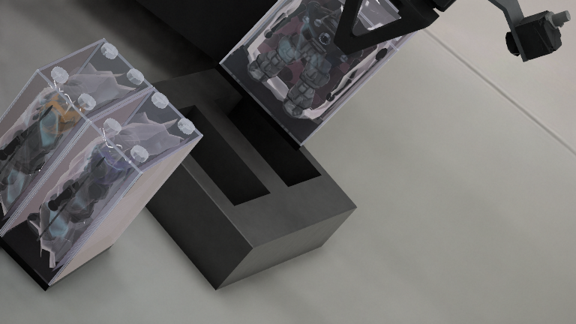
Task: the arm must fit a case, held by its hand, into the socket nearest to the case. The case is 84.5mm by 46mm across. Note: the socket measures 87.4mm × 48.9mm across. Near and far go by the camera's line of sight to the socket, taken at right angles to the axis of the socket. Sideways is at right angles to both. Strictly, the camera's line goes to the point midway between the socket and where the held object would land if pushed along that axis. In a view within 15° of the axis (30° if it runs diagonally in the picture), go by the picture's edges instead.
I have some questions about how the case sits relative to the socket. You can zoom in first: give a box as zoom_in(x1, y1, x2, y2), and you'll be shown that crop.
zoom_in(120, 0, 400, 280)
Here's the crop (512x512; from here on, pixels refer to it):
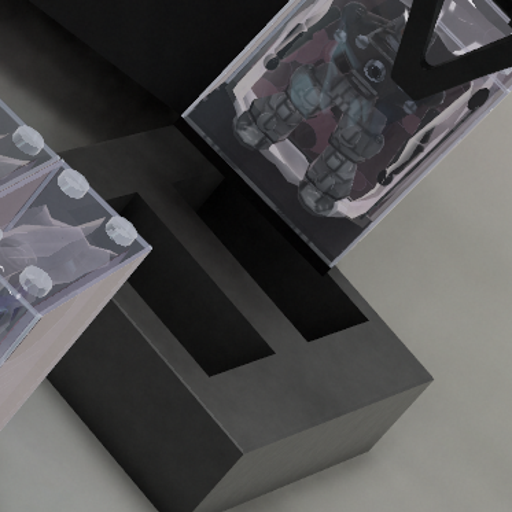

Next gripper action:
Tilt the case's back end 3.6° left and 2.0° farther from the camera, pivoting on its leading end. Roll it 13.5° clockwise, as seen from its back end. Shift the case 18.8 mm right and 10.5 mm farther from the camera. Then slide it straight in.

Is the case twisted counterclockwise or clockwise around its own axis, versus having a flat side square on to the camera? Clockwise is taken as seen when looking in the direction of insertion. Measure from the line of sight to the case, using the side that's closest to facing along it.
clockwise
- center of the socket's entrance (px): [270, 252]
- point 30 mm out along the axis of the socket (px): [312, 202]
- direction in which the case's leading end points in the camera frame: [-0.61, 0.60, 0.51]
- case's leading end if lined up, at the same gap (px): [313, 202]
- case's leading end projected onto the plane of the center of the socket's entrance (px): [227, 232]
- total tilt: 4.1°
